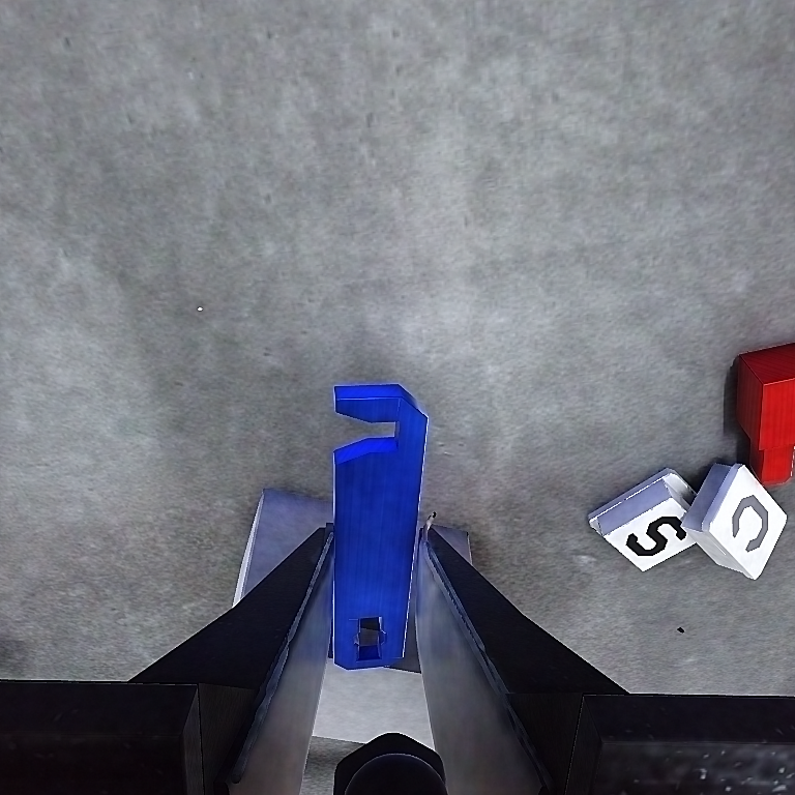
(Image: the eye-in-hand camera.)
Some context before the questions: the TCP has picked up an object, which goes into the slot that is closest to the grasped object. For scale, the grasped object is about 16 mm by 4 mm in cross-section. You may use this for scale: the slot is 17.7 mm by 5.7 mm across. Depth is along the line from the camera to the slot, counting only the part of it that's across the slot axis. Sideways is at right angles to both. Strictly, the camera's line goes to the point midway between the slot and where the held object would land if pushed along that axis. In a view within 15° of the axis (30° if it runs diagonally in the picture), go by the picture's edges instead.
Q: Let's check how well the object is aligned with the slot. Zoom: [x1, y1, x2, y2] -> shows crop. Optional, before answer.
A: [270, 415, 650, 795]
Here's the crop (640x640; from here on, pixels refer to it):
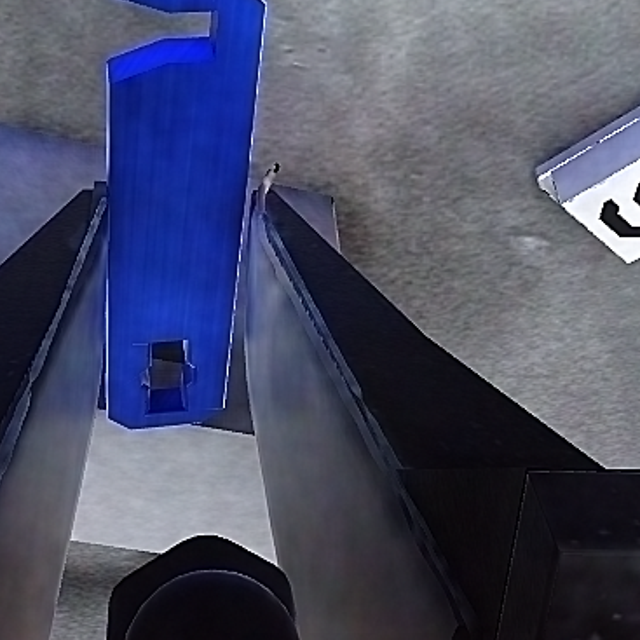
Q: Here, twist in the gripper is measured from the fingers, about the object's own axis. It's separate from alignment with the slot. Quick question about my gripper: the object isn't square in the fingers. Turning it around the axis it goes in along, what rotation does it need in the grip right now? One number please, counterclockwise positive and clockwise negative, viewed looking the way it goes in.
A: -7°
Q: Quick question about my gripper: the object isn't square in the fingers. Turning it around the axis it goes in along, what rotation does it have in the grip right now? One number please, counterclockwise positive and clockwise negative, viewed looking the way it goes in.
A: 7°
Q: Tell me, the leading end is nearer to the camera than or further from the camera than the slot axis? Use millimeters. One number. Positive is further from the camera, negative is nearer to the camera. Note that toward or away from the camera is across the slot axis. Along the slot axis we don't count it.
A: -15
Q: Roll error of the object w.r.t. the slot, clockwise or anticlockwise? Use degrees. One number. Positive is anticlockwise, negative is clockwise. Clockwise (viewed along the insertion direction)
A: 7
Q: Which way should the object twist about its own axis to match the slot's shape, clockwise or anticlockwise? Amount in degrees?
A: Clockwise, 7 degrees
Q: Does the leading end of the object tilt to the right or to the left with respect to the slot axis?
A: Right
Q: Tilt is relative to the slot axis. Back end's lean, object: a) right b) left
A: b
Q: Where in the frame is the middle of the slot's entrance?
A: (156, 342)
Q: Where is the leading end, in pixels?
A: (164, 414)
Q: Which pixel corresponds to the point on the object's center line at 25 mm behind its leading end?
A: (170, 297)
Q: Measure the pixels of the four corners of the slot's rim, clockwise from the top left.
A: (101, 316), (210, 337), (211, 368), (98, 348)
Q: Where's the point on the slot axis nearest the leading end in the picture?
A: (167, 318)
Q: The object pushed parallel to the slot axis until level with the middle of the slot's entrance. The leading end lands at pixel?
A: (151, 439)
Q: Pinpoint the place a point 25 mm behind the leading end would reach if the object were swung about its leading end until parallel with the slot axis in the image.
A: (220, 305)
